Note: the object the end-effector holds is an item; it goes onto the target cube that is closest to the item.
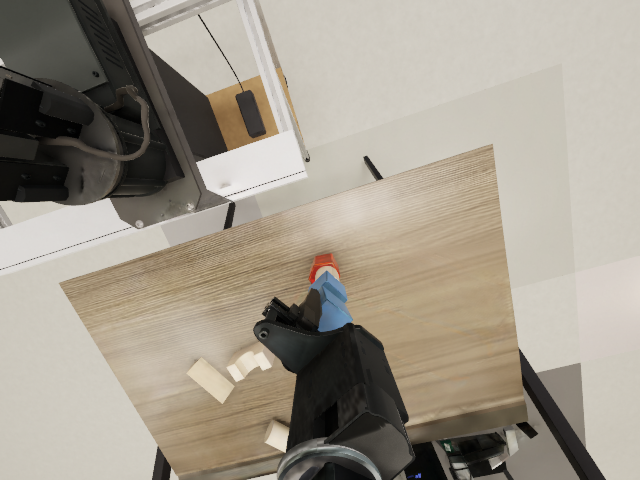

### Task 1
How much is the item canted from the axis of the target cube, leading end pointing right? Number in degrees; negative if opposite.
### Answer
-8
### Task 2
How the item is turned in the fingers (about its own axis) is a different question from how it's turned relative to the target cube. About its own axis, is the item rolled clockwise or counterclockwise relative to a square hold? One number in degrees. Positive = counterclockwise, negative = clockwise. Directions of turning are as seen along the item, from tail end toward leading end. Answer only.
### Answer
0
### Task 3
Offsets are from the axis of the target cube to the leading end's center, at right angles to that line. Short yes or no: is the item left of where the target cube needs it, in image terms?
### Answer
Yes
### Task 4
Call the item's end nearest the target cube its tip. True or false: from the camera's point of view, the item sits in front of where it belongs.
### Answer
False
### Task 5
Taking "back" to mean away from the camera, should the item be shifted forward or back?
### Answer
forward
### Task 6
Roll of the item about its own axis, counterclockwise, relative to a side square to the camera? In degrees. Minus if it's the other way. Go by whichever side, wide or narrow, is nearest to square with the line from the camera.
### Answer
33
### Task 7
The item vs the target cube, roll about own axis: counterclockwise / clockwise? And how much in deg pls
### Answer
1° counterclockwise
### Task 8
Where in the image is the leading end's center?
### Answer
(323, 306)
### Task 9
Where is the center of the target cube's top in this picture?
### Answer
(327, 300)
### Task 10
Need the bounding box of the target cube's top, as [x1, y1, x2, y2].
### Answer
[305, 280, 348, 319]
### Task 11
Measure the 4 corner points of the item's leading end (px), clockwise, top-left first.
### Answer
(322, 284), (345, 303), (324, 327), (300, 308)
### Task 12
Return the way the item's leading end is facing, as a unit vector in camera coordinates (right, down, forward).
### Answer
[-0.12, -0.16, 0.98]
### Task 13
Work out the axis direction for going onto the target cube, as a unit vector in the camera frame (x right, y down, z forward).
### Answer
[0.02, -0.21, 0.98]
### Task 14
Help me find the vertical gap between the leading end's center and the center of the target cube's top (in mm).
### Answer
5.8
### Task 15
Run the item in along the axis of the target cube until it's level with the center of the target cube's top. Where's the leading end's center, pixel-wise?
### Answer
(323, 303)
